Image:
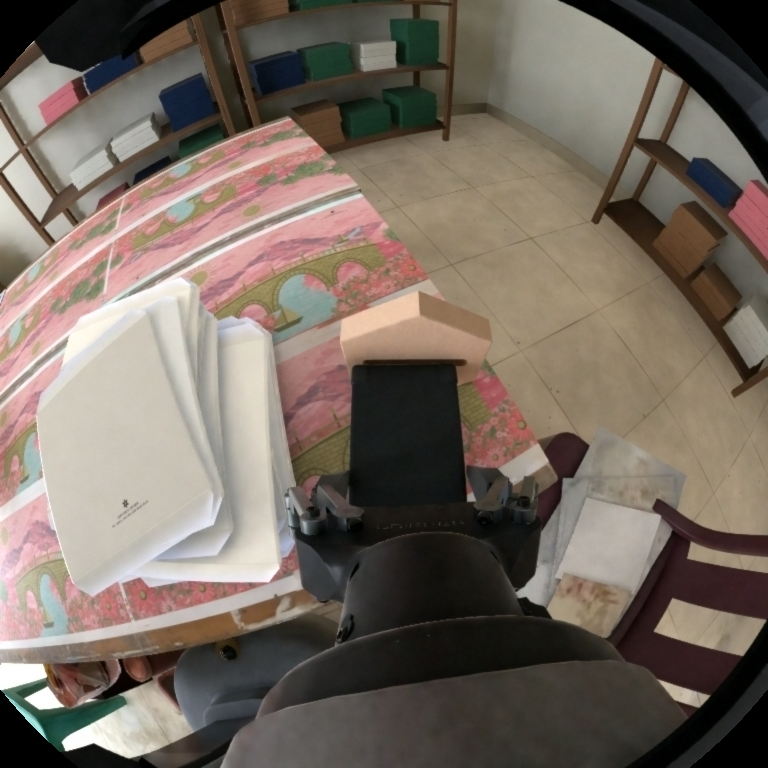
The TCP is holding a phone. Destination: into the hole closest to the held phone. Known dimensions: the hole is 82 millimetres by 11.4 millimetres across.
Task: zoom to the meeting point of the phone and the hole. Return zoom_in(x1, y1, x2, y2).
zoom_in(270, 300, 510, 540)
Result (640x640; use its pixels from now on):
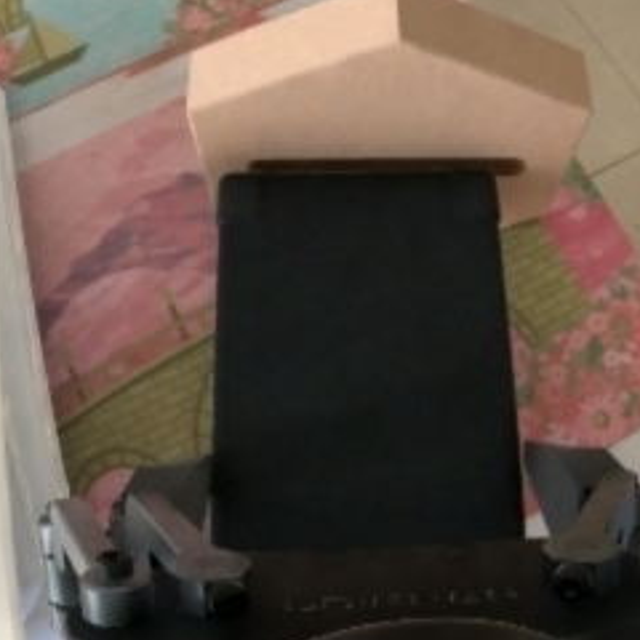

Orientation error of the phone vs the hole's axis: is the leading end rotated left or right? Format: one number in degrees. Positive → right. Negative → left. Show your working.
Leading end at (356, 172)
50 mm back along its center line: (363, 336)
If it were straight, that would be at (359, 338)
The difference has a component of 4.2 px right
At about 3.75 px/mm, that's 4.2 / 3.75 = 1.1 mm
Its rear end leans asin(1.1 / 50) = 1° that way, so its leading end points left
So: -1

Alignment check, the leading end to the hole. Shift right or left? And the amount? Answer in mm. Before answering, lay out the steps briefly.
Leading end at (356, 172), hole at (387, 167)
Gap along the axis ≈ 1.7 mm
Pushed straight in, it lands at (356, 167)
Its miss has a component of 30.9 px left
Scale that way ≈ 3.44 px/mm
Offset = 30.9 / 3.44 = 9.0 mm
So: Right, 9.0 mm

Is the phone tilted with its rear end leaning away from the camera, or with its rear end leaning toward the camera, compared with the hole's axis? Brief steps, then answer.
If it were straight, the phone would be seen about 62° from end-on
It's seen about 60° from end-on
Its rear end leans 62 - 60 = 2° toward the camera, so its leading end points away from the camera
So: Toward
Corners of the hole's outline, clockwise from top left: (244, 159), (529, 158), (522, 176), (248, 177)
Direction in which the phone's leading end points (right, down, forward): [-0.01, -0.89, 0.45]
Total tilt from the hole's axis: 2°
